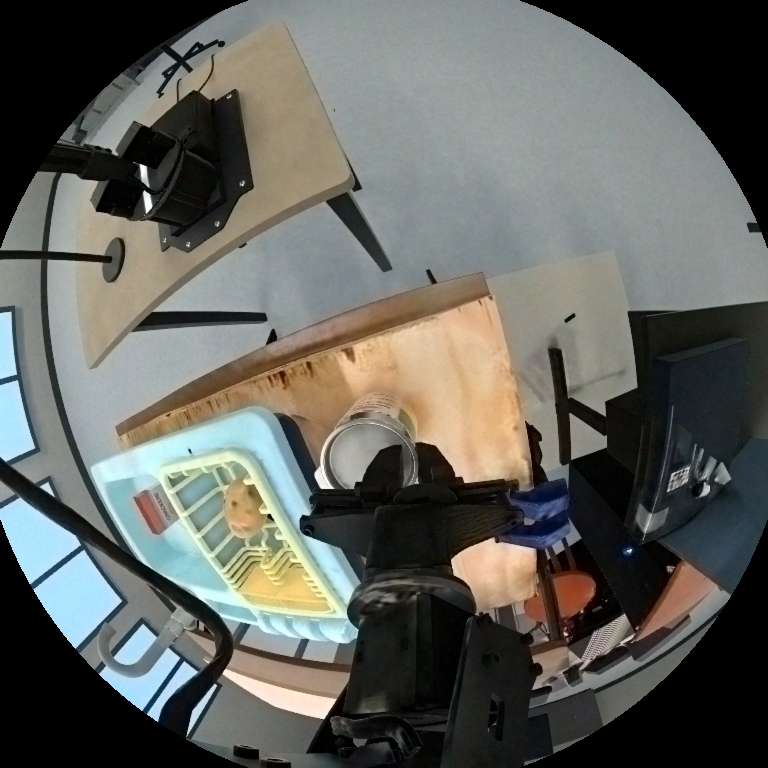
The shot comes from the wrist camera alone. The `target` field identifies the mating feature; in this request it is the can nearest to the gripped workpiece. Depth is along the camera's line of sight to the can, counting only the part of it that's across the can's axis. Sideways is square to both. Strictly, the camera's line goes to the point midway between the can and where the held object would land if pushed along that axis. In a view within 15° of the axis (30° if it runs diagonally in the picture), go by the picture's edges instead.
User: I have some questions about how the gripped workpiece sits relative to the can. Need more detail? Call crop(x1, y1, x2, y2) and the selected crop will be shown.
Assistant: crop(300, 370, 440, 510)
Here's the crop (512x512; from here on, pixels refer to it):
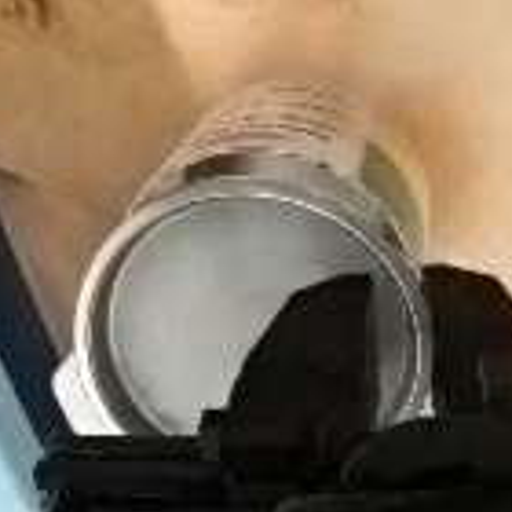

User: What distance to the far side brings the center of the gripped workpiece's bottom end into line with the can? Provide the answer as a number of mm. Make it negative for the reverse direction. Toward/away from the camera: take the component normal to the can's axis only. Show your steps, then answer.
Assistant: Leading end at (256, 334), can at (260, 297)
Gap along the axis ≈ 12.0 mm
Pushed straight in, it lands at (267, 305)
Its miss has a component of 4.6 px to the far side
Scale that way ≈ 4.68 px/mm
Offset = 4.6 / 4.68 = 1.0 mm
Answer: -1.0

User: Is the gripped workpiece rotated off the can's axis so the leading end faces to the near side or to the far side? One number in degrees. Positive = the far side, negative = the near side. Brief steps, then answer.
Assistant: Leading end at (256, 334)
10 mm back along its center line: (248, 357)
If it were straight, that would be at (245, 361)
The difference has a component of 5.2 px to the near side
At about 5.02 px/mm, that's 5.2 / 5.02 = 1.0 mm
Its rear end leans asin(1.0 / 10) = 6° that way, so its leading end points to the far side
Answer: 6

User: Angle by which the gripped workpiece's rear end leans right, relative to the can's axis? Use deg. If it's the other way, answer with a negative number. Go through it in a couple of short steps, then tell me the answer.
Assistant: Leading end at (256, 334)
10 mm back along its center line: (248, 357)
If it were straight, that would be at (245, 361)
The difference has a component of 1.1 px right
At about 5.96 px/mm, that's 1.1 / 5.96 = 0.2 mm
Its rear end leans asin(0.2 / 10) = 1° that way, so its leading end points left
Answer: 1
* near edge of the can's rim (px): (315, 163)
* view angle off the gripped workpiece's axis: 24°
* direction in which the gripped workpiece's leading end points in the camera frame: [0.08, -0.12, 0.99]
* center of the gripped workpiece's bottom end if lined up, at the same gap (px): (248, 326)
